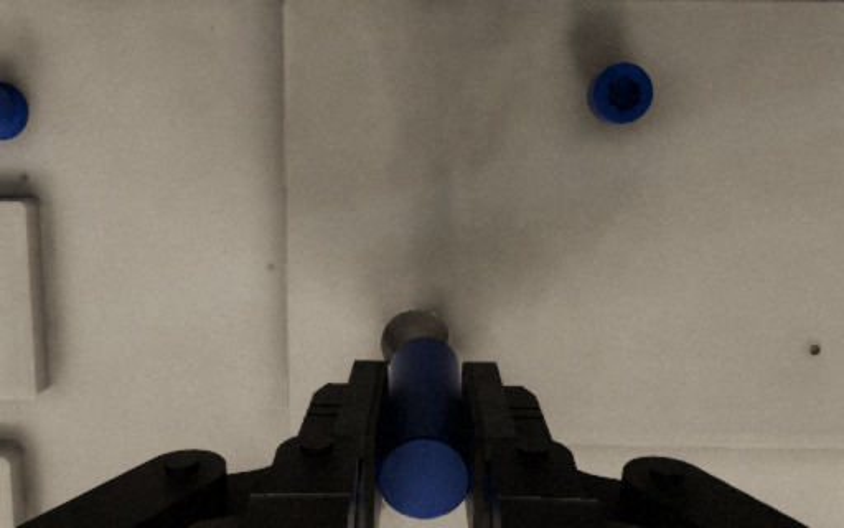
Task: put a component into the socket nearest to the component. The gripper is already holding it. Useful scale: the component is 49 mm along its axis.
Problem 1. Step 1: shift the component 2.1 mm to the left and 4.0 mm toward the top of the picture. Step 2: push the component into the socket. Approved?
No. Swing the component's rear end 7° toward the top of the picture, pivoting on its leading end. Then make that move, and push it straight in.
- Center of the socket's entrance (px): [416, 343]
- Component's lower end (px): [424, 368]
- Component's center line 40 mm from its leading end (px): [424, 453]
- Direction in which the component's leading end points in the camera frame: [0.01, -0.26, 0.97]
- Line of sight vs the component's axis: 23°
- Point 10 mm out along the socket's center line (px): [415, 354]

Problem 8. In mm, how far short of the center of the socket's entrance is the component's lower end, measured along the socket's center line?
Unclear from nearly end-on: roughly 0 to 18 mm. A side view would settle it.
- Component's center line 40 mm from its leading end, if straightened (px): [423, 429]
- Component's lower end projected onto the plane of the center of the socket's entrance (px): [424, 359]
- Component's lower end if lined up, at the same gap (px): [415, 351]
